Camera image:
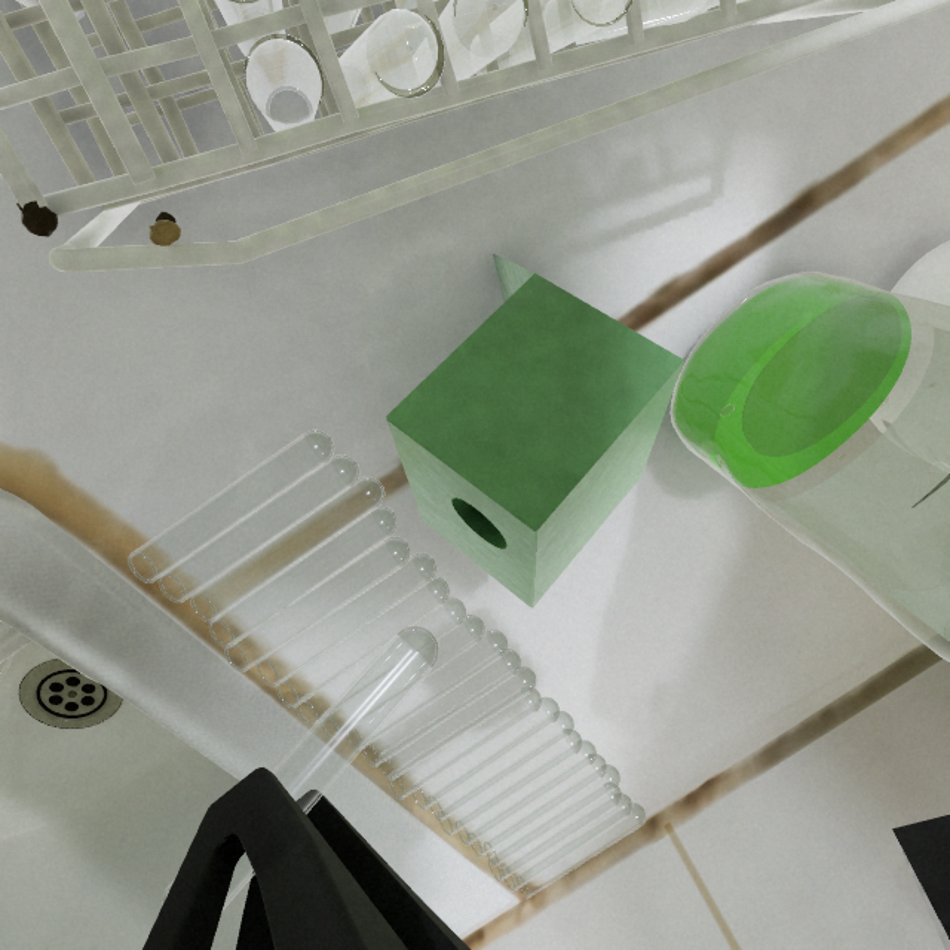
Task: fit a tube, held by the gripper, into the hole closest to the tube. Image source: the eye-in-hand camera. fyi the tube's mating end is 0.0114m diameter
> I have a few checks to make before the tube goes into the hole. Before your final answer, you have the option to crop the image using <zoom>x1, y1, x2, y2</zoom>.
<zoom>220, 460, 590, 830</zoom>
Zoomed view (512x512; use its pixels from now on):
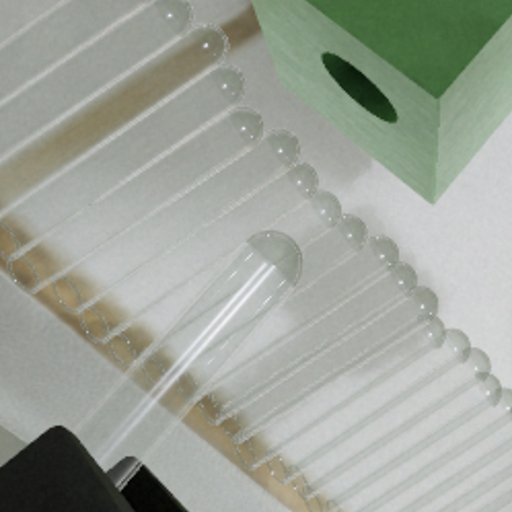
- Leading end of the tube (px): (293, 238)
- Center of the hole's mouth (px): (359, 88)
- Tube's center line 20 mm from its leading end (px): (208, 333)
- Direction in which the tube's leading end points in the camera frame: [0.66, -0.69, 0.31]
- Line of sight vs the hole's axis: 75°
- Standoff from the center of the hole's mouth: 25.4 mm
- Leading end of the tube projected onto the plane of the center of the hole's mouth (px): (390, 127)
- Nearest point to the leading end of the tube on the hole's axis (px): (257, 200)
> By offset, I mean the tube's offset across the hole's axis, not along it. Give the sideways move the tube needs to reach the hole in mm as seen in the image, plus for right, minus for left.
-8.5 mm
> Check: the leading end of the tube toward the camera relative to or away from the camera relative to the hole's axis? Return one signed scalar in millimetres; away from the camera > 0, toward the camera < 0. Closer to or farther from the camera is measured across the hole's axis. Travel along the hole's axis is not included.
+5.7
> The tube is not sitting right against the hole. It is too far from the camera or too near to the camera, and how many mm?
Too far from the camera, by 5.7 mm.
